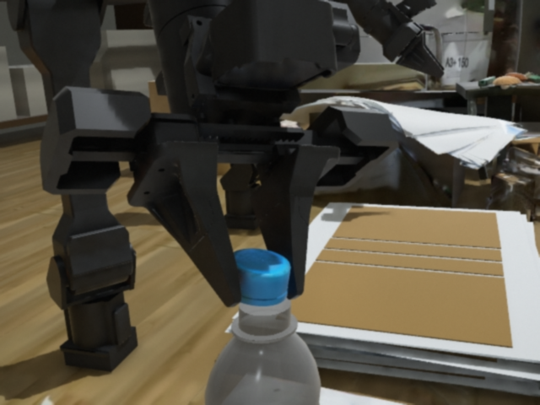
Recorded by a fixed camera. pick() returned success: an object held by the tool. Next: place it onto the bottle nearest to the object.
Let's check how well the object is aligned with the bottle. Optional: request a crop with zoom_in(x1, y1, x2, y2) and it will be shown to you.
zoom_in(150, 220, 290, 360)
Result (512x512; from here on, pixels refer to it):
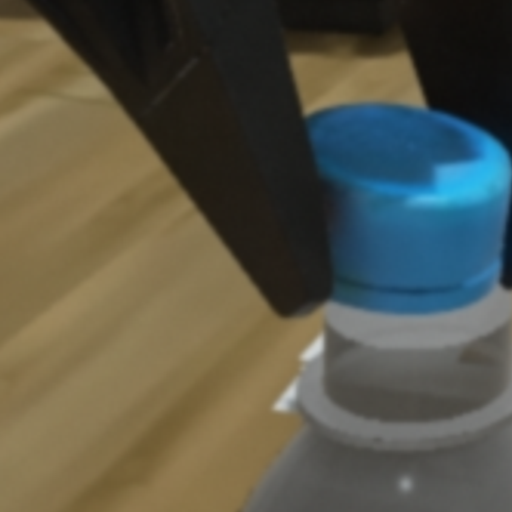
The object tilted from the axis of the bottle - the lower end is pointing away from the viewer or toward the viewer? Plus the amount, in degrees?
away, 3 degrees
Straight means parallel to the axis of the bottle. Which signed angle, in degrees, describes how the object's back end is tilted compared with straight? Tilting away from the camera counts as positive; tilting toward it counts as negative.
-3°
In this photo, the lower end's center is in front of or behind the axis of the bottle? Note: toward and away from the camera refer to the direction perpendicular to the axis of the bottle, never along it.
behind
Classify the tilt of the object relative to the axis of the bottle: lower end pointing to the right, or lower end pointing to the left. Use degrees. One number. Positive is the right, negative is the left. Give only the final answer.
-10
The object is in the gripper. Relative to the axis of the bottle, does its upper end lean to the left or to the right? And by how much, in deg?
right, 10 degrees
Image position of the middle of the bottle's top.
(419, 304)
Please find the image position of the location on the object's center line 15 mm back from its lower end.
(398, 155)
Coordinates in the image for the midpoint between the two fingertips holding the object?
(433, 295)
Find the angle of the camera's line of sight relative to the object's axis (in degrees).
62 degrees
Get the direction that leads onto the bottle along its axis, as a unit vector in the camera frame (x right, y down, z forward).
[0.04, 0.96, 0.28]
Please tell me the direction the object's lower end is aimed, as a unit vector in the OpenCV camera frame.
[-0.14, 0.94, 0.32]
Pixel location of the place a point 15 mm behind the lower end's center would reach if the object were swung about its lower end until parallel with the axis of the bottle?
(378, 152)
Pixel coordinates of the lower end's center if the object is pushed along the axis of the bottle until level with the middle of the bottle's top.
(386, 300)
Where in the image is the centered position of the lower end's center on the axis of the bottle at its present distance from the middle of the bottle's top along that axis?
(417, 258)
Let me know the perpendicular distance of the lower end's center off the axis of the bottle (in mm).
5 mm
